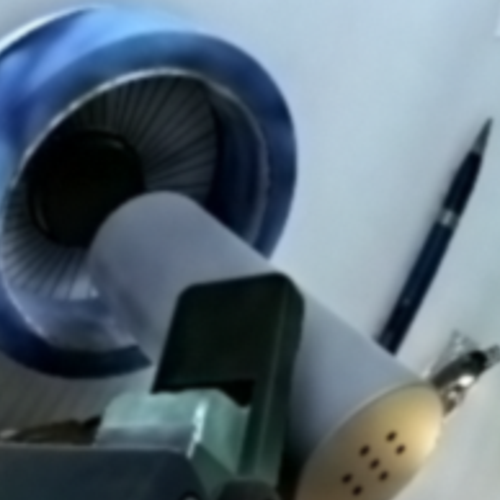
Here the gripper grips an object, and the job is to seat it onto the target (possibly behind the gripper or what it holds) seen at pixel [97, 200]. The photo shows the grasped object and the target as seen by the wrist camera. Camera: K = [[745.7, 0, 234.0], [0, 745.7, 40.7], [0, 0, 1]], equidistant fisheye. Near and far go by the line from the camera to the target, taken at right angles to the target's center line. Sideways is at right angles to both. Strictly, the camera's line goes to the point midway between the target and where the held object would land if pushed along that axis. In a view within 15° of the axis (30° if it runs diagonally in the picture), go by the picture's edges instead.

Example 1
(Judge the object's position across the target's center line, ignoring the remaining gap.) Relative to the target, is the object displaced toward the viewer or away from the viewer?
Away from the viewer
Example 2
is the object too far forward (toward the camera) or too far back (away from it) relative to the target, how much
too far back, 4 mm
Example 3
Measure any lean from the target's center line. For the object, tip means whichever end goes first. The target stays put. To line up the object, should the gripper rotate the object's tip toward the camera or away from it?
Rotate the tip 5° toward the camera.
